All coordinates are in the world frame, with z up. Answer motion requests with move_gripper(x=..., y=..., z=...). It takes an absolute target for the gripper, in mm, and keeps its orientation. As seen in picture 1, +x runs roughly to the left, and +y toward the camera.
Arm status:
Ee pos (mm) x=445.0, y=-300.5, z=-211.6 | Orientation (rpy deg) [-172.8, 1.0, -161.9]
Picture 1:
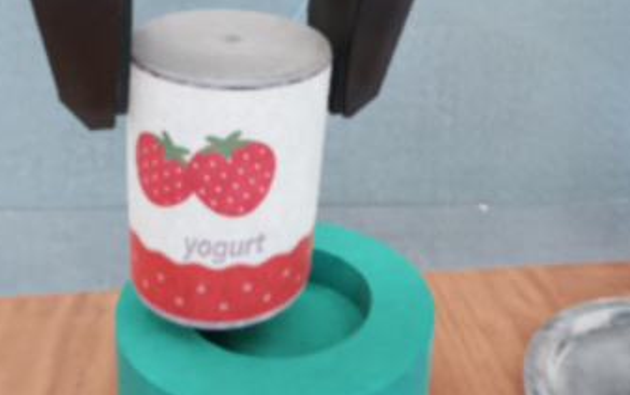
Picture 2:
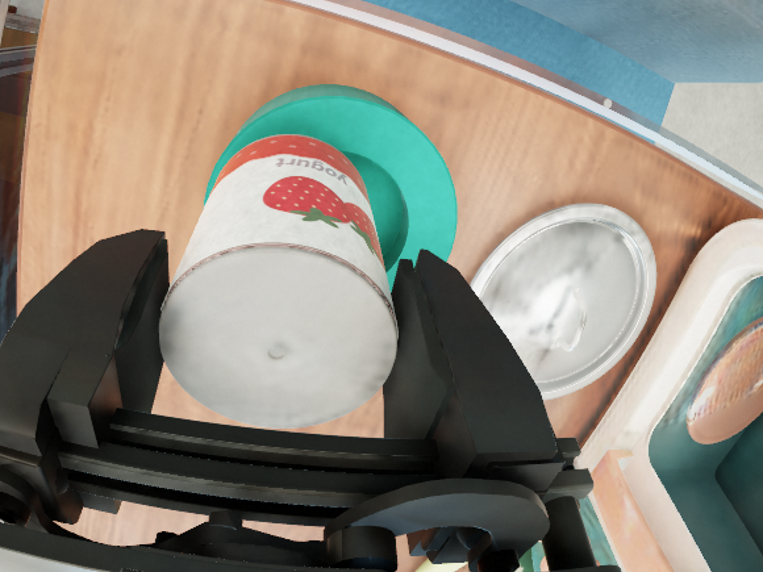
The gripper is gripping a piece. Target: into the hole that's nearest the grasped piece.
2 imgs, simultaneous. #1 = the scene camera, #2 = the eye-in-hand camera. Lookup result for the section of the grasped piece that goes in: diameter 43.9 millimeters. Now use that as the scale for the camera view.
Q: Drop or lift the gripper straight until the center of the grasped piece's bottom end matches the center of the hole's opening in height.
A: move_gripper(x=445.0, y=-300.5, z=-217.3)
